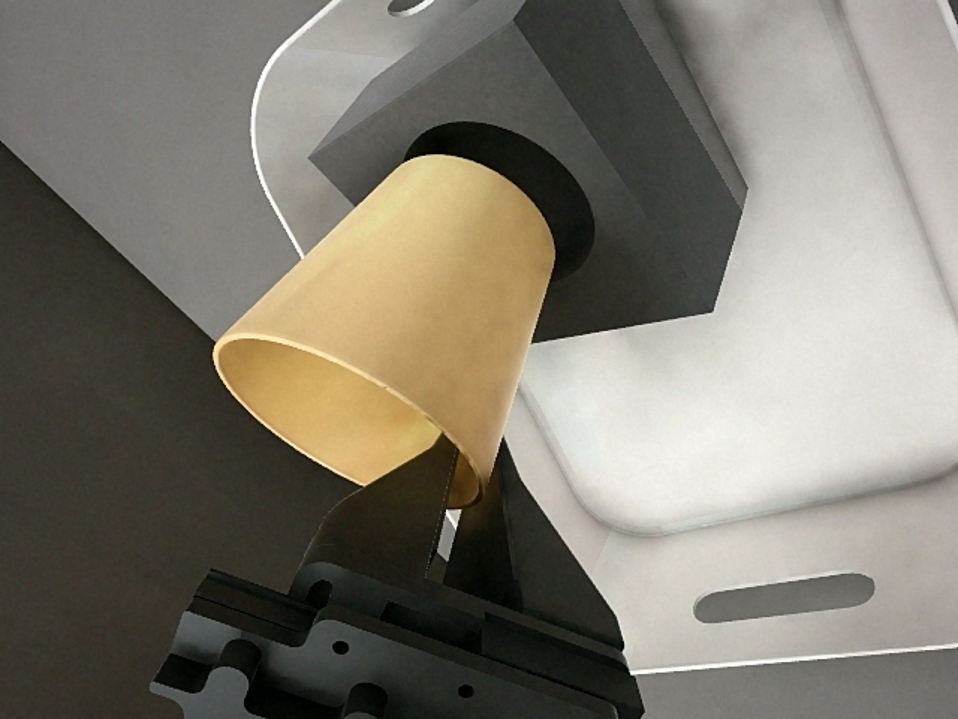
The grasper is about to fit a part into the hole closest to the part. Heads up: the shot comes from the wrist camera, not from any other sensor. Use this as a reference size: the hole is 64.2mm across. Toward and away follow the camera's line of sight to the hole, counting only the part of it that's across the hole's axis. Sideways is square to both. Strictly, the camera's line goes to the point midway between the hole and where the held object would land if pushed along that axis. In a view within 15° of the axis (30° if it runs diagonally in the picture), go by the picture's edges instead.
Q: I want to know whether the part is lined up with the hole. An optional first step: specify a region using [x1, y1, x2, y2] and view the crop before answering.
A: [240, 130, 690, 580]
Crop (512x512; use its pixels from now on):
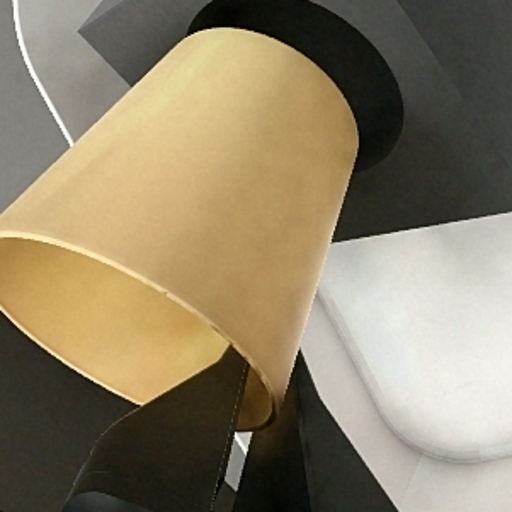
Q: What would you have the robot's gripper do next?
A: Shift the part 4 mm right and 5 mm closer to the camera. Then slide it straight in.
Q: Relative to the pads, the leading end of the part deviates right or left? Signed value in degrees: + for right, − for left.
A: 8
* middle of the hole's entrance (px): (290, 93)
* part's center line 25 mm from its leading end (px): (221, 178)
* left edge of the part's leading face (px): (170, 57)
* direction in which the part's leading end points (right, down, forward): [0.40, -0.77, 0.49]
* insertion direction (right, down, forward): [0.39, -0.78, 0.49]
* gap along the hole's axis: 7 mm
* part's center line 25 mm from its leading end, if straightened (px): (222, 179)
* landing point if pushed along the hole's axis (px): (271, 95)
